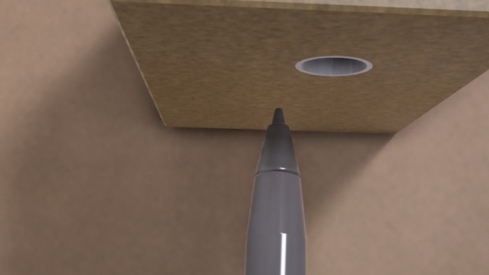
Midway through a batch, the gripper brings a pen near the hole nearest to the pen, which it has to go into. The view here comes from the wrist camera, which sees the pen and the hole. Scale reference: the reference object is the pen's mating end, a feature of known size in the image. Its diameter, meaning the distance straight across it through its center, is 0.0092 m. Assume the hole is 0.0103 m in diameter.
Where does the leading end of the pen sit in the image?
(278, 107)

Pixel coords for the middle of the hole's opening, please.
(333, 66)

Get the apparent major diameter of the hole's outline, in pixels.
67

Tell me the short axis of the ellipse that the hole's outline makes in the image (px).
17

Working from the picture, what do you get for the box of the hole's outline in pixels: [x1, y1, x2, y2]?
[300, 57, 367, 74]

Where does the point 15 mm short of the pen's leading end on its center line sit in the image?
(277, 196)

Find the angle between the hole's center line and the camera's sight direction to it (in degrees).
75

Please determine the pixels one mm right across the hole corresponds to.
6.5

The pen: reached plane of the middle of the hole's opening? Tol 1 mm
no

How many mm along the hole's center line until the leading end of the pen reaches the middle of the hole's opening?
6 mm

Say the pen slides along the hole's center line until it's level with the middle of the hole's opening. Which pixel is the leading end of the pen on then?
(279, 74)

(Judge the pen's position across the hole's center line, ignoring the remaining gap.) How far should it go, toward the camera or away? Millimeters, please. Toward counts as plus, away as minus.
+5 mm

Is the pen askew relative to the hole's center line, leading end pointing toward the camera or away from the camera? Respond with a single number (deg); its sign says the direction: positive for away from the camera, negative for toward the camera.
13

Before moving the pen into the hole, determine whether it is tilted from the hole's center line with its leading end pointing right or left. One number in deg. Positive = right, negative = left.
0

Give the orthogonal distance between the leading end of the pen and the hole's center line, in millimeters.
10

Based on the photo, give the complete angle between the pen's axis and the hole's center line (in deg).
13
